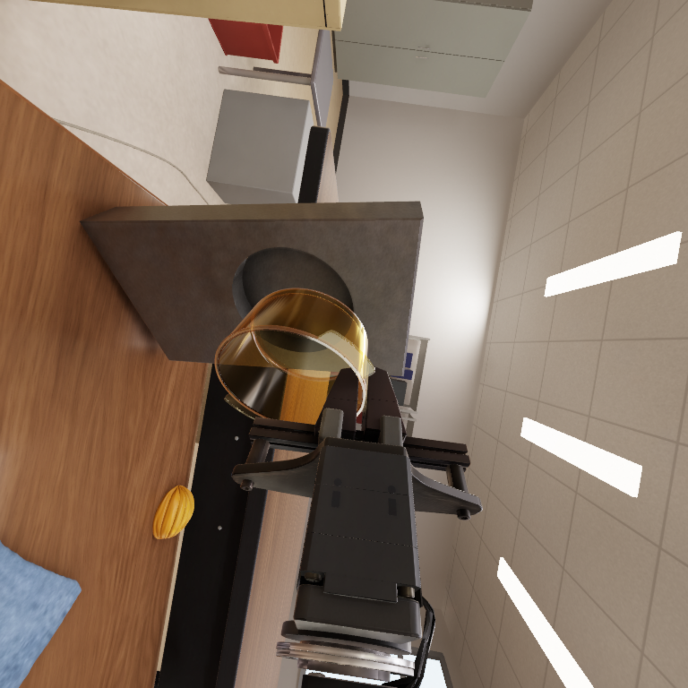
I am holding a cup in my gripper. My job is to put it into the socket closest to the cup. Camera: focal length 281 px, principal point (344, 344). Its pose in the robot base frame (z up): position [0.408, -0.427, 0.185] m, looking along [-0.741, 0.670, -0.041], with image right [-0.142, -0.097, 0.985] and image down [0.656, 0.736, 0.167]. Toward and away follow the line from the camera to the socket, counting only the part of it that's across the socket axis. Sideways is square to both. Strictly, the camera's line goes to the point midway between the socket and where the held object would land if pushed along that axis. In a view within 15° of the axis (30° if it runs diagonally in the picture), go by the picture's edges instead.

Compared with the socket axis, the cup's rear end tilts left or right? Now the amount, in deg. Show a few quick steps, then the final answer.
Leading end at (308, 339)
30 mm back along its center line: (295, 373)
If it were straight, that would be at (296, 373)
The difference has a component of 0.9 px left
At about 1.75 px/mm, that's 0.9 / 1.75 = 0.5 mm
Its rear end leans asin(0.5 / 30) = 1° that way, so its leading end points right
So: left, 1°

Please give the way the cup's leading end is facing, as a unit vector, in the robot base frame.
[-1.00, -0.02, 0.03]

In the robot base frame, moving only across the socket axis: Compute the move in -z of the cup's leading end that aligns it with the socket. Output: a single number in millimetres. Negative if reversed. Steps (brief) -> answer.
Move right ≈ -18.5 mm, along [0.00, 0.31, 0.95]
Move away from the camera ≈ -0.4 mm, along [0.00, 0.95, -0.31]
z: -18.5 × 0.95 + -0.4 × -0.31 = -17.5 mm
So: 17.5

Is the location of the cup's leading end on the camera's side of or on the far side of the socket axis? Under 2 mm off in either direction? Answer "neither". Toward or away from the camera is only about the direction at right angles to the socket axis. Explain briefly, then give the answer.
Leading end at (308, 339), socket at (292, 307)
Gap along the axis ≈ 23.6 mm
Pushed straight in, it lands at (316, 318)
Its miss has a component of 0.4 px away from the camera
Scale that way ≈ 1.1 px/mm
Offset = 0.4 / 1.1 = 0.4 mm
So: neither

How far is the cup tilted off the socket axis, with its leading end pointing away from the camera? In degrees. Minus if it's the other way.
-1

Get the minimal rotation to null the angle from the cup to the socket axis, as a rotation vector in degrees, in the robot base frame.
[0, -1, -1]
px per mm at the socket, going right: 1.5
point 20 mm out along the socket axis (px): (284, 324)
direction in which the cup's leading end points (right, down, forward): [0.17, -0.66, 0.73]
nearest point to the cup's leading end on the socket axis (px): (282, 327)
